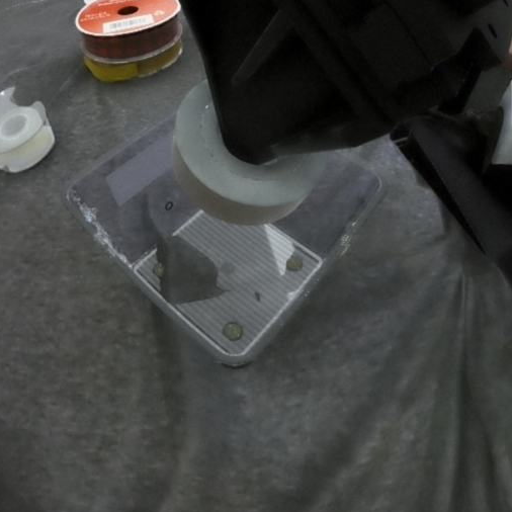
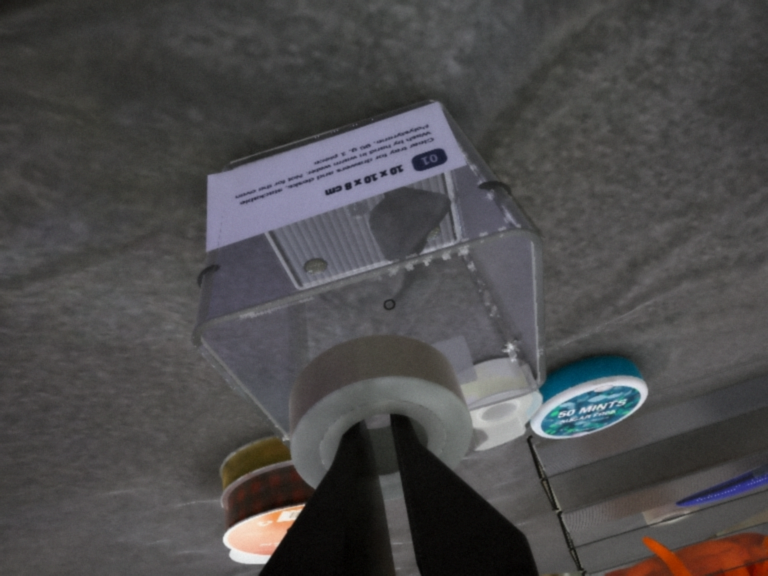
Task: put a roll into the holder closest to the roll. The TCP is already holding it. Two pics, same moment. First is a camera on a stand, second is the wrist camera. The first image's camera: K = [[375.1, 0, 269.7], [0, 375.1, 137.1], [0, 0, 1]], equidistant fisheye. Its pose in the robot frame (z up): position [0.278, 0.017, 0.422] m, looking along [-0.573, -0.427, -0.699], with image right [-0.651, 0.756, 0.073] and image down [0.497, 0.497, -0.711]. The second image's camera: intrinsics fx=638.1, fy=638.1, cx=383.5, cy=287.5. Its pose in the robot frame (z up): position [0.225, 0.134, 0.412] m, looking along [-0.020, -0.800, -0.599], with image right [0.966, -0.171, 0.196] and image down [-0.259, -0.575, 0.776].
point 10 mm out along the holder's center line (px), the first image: [224, 170]
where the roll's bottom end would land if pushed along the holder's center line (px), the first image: [242, 176]
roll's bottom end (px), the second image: [375, 399]
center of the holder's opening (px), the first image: [224, 187]
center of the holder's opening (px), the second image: [395, 365]
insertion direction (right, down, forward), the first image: [-0.07, 0.71, 0.70]
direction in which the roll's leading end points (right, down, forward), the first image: [-0.28, 0.54, 0.79]
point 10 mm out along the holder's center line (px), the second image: [402, 392]
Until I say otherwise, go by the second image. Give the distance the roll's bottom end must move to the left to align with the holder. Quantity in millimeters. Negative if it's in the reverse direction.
-8.8
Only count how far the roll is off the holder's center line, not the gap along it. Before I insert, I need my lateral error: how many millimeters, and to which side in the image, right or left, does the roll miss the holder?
8.8 mm, left
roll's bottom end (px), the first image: [243, 158]
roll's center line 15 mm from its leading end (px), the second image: [381, 436]
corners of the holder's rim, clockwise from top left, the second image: [190, 332], [533, 229], [540, 388], [302, 456]
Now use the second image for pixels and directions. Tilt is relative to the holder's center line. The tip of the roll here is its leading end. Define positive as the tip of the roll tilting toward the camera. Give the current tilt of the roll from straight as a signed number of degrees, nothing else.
-17
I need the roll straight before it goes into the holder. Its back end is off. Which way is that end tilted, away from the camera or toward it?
Toward the camera.
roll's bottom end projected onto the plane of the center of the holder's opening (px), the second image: [368, 370]
